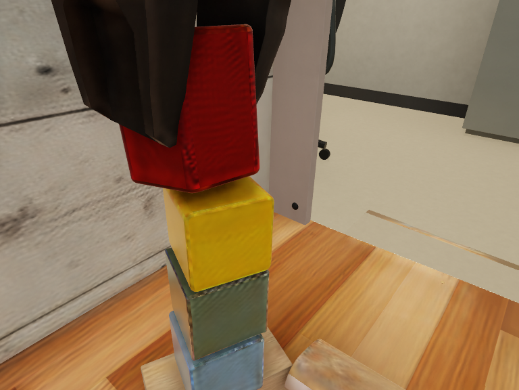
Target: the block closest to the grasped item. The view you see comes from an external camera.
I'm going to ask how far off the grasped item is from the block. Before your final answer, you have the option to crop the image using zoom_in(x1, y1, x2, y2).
zoom_in(50, 30, 300, 280)
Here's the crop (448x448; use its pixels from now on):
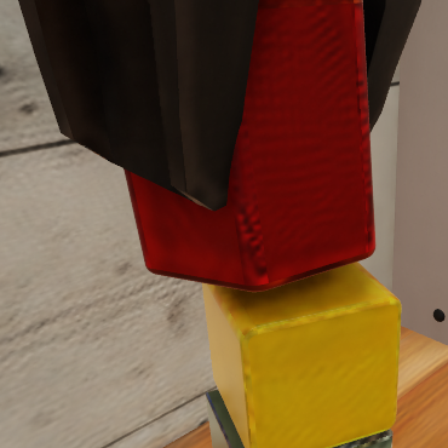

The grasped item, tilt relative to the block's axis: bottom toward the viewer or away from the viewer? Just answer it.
toward

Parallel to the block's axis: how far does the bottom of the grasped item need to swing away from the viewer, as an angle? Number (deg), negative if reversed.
3

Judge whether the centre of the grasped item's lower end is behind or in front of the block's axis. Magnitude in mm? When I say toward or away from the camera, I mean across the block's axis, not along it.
behind, 3.4 mm

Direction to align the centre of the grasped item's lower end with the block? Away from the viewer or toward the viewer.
toward

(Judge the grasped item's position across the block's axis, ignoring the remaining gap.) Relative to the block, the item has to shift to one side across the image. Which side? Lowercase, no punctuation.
right

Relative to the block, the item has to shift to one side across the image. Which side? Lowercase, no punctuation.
right

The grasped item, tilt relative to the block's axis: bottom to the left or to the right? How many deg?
right, 4°

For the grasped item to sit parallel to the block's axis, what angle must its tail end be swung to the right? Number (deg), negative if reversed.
4
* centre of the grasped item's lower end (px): (267, 245)
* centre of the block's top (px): (296, 276)
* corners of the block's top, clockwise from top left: (200, 258), (335, 236), (402, 296), (243, 331)
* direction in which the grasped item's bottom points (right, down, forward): [0.05, 0.90, 0.43]
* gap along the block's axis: 4.9 mm
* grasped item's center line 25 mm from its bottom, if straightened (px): (258, 104)
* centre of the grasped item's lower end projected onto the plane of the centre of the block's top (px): (269, 269)
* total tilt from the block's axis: 5°
